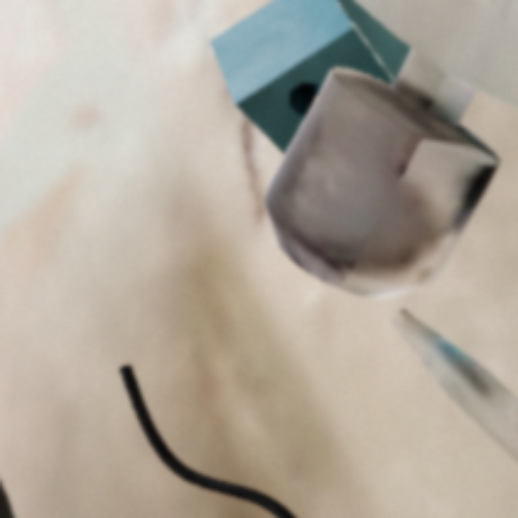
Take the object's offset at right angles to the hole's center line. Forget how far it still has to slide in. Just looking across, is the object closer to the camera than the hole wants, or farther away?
farther away
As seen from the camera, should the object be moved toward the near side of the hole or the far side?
near
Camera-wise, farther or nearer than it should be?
Farther
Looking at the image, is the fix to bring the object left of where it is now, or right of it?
The fix is to bring it right.
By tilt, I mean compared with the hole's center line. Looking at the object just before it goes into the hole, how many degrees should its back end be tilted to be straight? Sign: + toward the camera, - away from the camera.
+14°
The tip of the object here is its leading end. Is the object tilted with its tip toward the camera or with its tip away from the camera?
It's tilted 14° with its tip toward the camera.
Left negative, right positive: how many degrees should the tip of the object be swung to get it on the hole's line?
17°
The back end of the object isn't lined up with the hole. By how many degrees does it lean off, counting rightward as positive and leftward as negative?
+17°
